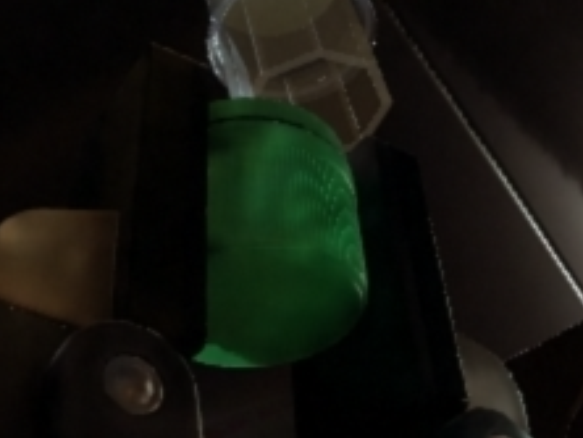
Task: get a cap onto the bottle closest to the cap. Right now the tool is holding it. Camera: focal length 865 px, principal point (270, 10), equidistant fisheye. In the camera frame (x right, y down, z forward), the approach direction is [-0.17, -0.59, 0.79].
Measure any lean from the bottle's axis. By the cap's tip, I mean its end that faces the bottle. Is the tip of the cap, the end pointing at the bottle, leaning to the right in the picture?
Yes

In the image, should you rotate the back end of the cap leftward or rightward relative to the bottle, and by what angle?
Rightward, 6.5°

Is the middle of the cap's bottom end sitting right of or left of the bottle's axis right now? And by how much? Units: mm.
left, 10 mm

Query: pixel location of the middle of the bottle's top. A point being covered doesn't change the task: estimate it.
(315, 110)

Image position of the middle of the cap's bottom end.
(244, 171)

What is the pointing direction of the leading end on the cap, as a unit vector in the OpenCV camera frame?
[-0.06, -0.59, 0.81]

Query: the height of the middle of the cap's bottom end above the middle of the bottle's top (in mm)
7 mm

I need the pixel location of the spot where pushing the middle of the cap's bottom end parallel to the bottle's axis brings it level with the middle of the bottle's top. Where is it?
(236, 130)
